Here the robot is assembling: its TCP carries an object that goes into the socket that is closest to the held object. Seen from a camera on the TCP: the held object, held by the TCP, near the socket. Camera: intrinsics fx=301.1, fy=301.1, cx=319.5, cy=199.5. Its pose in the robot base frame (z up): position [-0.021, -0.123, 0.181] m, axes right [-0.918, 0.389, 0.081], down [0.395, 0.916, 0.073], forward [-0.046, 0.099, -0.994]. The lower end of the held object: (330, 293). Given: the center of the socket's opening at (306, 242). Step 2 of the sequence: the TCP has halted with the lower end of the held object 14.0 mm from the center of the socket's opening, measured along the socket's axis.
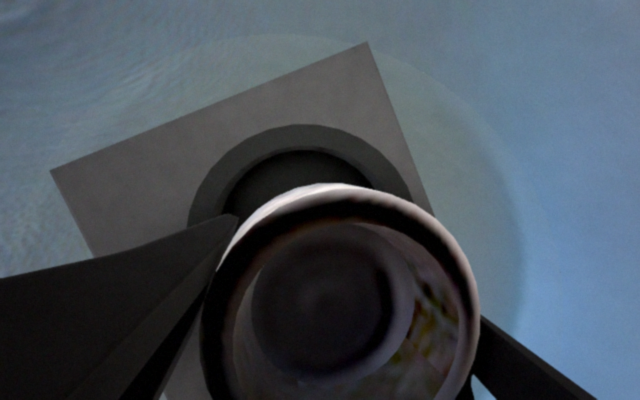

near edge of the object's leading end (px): (303, 185)
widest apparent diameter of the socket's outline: 193 px
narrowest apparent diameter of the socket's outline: 187 px
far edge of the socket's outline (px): (328, 332)
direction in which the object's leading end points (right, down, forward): [-0.15, -0.06, 0.99]

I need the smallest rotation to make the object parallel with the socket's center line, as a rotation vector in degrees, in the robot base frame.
[1, 4, 0]

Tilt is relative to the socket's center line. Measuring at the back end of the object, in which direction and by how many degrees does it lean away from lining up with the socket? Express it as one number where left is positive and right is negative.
-4°

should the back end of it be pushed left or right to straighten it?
left

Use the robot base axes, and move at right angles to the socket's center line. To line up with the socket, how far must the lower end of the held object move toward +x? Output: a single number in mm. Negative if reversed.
1.2

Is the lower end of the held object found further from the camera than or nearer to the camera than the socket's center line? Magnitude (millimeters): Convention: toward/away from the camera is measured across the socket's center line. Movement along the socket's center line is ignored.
further, 11.0 mm

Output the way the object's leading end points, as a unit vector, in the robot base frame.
[0.07, -0.02, -1.00]

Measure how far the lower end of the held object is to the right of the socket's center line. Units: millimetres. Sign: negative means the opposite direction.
3.0

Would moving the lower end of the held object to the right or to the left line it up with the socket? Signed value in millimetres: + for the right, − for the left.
-3.0

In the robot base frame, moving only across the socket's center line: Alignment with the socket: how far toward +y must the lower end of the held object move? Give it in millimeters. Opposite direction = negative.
-11.3
